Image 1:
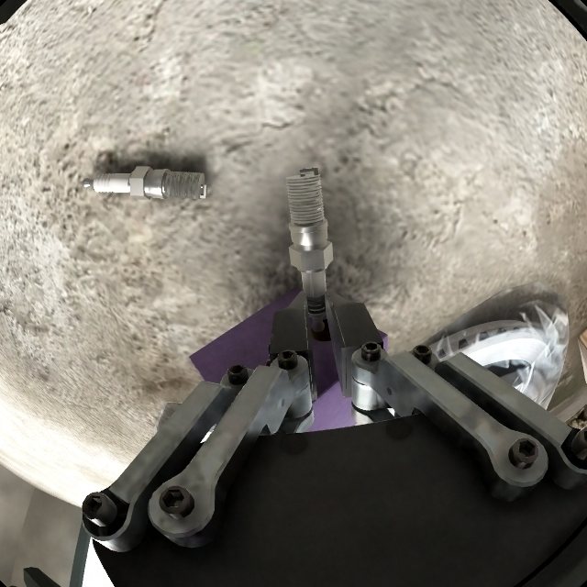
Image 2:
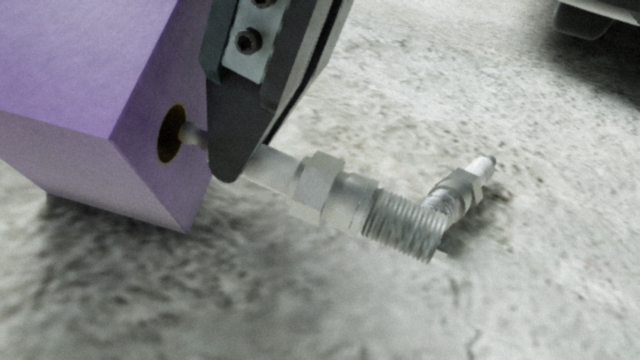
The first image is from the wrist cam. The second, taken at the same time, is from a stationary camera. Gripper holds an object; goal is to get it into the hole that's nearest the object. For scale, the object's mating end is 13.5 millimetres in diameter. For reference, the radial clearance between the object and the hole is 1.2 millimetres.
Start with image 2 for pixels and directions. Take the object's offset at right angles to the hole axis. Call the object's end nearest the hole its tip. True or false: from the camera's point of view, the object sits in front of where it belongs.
False
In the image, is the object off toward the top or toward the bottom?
Top
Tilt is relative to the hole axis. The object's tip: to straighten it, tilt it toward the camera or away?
Toward, by 2°.
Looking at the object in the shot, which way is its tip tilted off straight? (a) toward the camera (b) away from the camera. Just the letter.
b
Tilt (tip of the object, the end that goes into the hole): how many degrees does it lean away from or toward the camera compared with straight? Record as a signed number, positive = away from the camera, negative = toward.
2°
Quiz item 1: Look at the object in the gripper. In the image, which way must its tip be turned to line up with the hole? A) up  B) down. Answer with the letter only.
B
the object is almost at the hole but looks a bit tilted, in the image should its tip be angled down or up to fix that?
its tip should be angled down.
